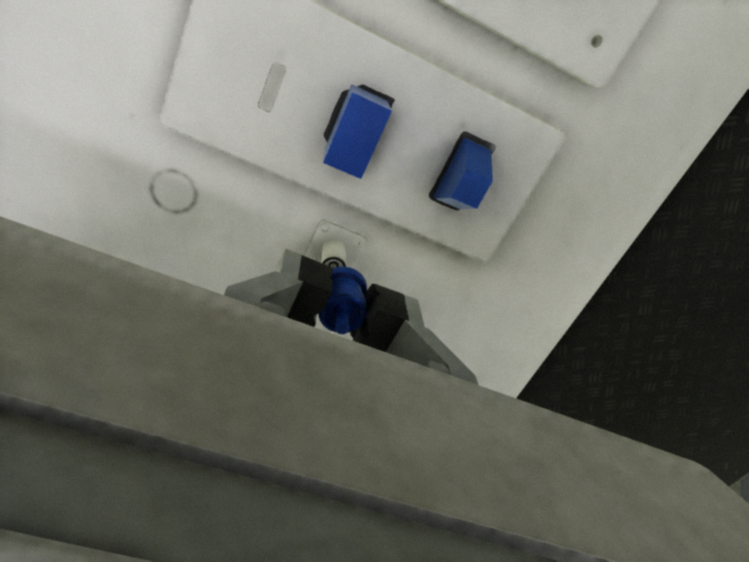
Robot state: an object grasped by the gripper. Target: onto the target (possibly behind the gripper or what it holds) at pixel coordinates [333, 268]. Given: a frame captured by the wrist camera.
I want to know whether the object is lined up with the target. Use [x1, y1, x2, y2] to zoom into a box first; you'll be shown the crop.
[280, 220, 410, 350]
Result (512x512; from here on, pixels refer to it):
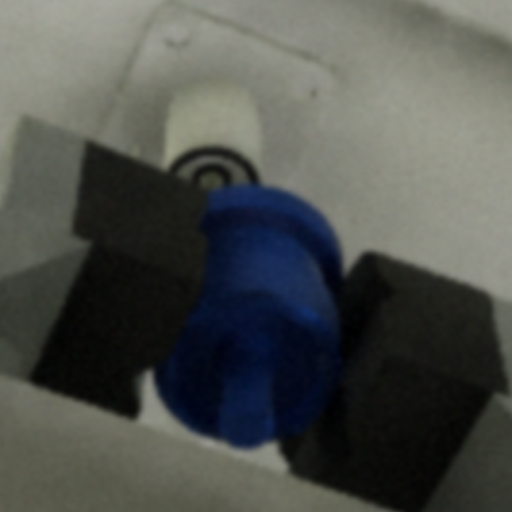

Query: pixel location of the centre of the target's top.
x=211, y=193

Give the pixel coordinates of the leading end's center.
x=248, y=263

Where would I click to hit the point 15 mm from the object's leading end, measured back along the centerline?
x=246, y=372

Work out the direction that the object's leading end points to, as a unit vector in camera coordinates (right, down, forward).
[-0.04, -0.51, 0.86]

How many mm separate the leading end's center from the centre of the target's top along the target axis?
16.4 mm

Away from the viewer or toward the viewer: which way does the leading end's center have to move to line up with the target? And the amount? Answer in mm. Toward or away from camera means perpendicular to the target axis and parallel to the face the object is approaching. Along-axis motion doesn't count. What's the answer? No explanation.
2.2 mm away

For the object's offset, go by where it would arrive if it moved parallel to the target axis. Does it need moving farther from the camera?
Yes.

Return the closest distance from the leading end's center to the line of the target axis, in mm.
3.8
